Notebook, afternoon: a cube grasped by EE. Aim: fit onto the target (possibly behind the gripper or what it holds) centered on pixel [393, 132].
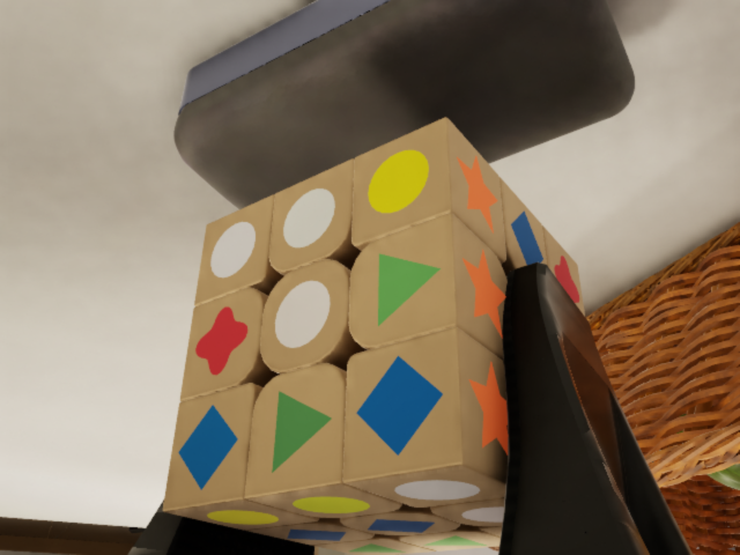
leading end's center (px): x=398, y=244
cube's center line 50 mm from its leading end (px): x=397, y=489
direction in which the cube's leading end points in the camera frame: [0.02, -0.87, 0.49]
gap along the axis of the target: 43 mm
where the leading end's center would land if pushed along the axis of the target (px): x=390, y=94
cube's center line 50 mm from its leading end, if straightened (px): x=410, y=486

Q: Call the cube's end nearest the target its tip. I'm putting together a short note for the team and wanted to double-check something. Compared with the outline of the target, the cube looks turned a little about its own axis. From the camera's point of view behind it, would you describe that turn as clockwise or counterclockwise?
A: Counterclockwise

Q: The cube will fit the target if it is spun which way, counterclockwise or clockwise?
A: clockwise

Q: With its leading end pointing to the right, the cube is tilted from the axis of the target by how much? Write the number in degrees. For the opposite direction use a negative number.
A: +3

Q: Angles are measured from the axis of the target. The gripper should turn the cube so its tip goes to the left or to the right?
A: So the tip goes to the left.

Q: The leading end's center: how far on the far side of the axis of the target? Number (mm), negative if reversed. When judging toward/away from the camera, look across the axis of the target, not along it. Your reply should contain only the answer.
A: -13

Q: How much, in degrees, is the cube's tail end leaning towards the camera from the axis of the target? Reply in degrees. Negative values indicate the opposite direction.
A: -2

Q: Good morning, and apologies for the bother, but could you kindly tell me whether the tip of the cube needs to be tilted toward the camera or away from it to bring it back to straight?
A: Away
